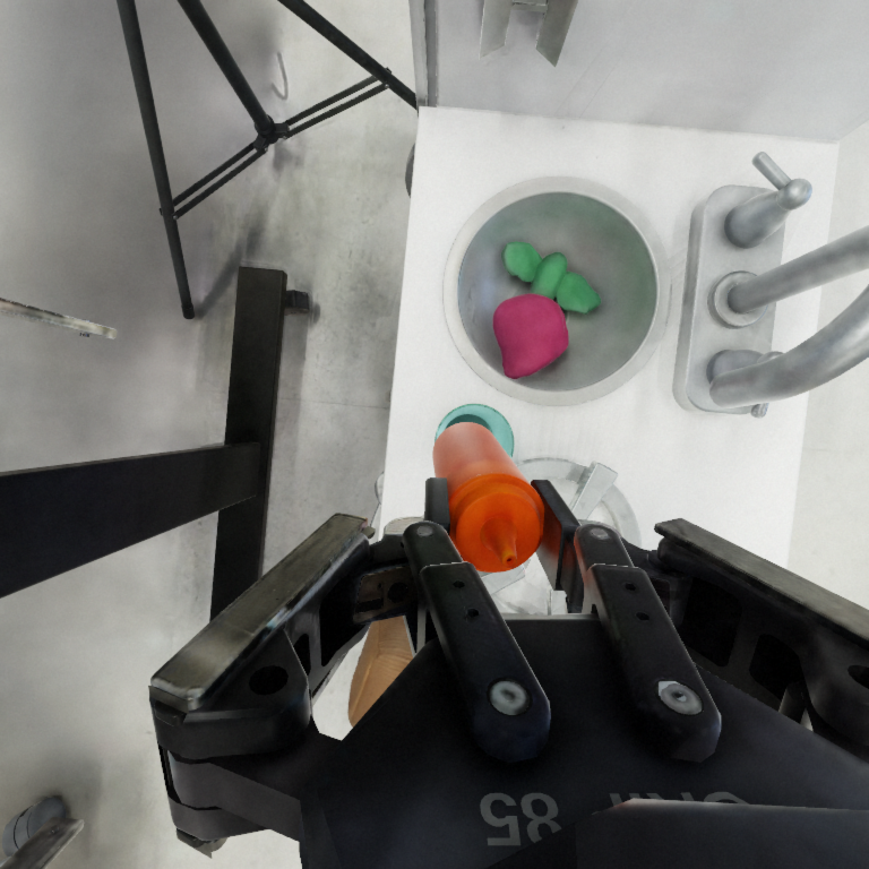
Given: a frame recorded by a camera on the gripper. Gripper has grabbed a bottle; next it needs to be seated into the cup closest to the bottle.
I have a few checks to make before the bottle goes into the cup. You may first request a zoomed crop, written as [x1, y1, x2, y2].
[300, 370, 570, 640]
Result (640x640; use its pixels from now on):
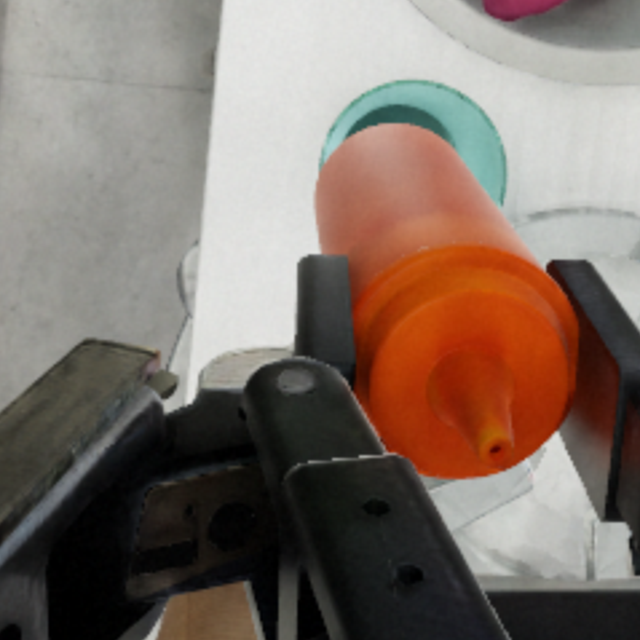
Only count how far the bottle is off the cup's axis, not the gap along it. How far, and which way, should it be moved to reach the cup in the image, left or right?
7 mm right
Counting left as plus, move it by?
-7 mm
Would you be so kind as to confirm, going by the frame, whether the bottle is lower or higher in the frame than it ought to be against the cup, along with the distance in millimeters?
Lower, 3 mm
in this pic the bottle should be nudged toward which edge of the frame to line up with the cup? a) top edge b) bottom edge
a
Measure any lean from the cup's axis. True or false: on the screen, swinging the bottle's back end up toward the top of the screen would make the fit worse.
False
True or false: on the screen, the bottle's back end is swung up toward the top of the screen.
False
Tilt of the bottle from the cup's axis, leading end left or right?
Left
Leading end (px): [392, 198]
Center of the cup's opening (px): [413, 174]
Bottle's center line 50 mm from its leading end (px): [425, 280]
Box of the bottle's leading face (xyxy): [313, 121, 470, 273]
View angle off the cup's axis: 5 degrees
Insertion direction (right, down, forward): [0.01, -0.03, 1.00]
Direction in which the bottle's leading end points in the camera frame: [-0.05, -0.23, 0.97]
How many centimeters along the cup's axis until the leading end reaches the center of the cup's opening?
Can't tell exactly from nearly end-on: about 2.3 to 5.1 cm. A look from the side would settle it.
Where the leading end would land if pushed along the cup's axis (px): [384, 187]
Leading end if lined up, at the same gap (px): [426, 182]
